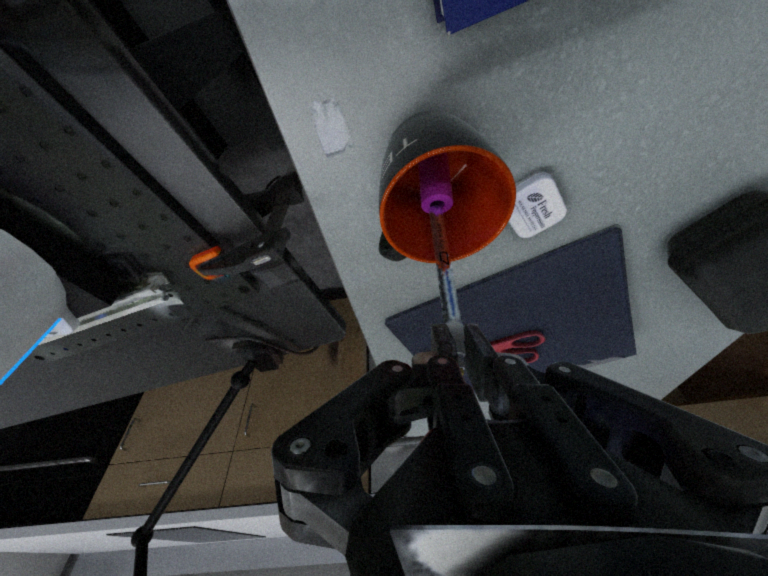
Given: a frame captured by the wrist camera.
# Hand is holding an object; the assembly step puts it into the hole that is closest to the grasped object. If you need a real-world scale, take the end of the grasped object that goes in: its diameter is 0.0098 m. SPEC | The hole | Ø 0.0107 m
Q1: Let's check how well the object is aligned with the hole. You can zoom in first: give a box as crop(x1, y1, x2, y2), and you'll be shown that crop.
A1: crop(380, 160, 480, 260)
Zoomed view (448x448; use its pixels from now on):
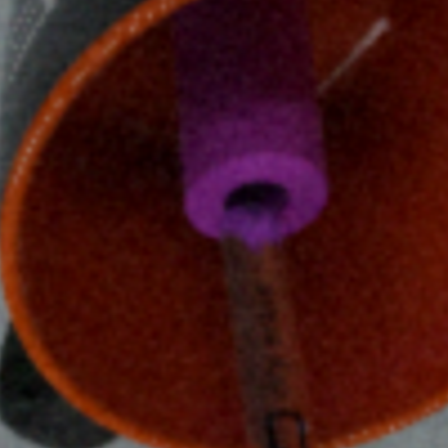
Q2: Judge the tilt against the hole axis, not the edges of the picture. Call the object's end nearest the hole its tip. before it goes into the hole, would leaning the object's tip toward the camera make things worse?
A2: no
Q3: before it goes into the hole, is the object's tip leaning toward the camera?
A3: no
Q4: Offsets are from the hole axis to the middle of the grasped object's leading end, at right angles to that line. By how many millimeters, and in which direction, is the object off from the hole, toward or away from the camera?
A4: 2.3 mm away from the camera
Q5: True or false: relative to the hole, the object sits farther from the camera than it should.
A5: True
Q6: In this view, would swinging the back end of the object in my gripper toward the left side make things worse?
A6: No
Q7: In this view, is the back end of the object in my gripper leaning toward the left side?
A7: No
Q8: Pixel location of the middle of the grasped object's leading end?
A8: [248, 222]
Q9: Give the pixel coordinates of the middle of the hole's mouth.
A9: [256, 201]
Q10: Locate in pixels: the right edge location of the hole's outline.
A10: [289, 197]
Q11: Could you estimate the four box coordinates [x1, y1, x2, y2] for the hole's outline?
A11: [223, 181, 289, 221]
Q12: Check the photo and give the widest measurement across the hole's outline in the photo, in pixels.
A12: 66 px
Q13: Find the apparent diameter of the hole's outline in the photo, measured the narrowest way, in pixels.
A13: 39 px
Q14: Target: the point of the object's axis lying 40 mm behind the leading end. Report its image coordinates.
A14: [275, 399]
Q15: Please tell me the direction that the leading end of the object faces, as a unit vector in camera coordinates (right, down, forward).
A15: [0.00, -0.81, 0.59]
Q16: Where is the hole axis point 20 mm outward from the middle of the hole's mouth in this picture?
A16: [266, 305]
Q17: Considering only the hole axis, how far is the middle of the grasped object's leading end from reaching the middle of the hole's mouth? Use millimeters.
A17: 2.3 mm
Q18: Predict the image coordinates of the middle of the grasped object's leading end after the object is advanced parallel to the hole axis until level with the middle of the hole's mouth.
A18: [247, 211]
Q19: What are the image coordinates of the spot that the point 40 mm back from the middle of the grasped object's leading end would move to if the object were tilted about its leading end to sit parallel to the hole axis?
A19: [267, 437]
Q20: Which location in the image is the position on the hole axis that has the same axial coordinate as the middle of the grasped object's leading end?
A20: [257, 213]
